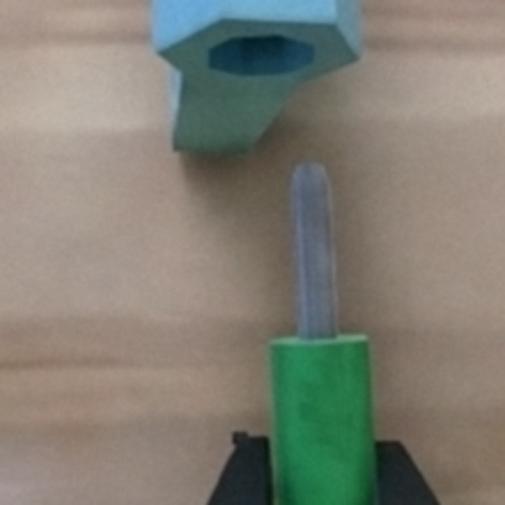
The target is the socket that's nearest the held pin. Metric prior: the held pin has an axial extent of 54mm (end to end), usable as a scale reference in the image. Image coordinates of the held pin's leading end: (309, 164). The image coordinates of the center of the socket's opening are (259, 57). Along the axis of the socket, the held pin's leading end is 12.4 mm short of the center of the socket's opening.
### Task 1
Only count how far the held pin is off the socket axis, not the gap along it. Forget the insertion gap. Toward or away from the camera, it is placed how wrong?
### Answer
Too far away from the camera
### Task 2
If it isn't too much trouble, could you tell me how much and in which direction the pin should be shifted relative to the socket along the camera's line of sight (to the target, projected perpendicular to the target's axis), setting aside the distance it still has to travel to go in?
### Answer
7.5 mm toward the camera
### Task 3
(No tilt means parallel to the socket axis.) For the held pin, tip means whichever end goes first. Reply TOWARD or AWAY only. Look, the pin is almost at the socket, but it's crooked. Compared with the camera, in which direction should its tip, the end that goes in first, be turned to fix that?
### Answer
AWAY
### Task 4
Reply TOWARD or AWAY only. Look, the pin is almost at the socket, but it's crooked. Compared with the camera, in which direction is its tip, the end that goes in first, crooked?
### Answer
TOWARD
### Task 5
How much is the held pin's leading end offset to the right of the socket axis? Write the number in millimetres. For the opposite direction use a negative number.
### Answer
6.0
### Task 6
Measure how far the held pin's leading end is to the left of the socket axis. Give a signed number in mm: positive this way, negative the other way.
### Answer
-6.0
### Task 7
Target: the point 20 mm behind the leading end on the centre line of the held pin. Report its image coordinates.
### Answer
(317, 314)
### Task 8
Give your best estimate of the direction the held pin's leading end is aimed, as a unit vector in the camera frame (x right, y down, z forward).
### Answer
[-0.05, -1.00, 0.02]
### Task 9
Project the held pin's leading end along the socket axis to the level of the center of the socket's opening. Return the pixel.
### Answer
(306, 75)
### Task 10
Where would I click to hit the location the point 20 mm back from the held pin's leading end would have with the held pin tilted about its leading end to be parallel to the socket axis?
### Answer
(315, 314)
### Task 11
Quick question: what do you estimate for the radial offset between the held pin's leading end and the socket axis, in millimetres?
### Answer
9.6
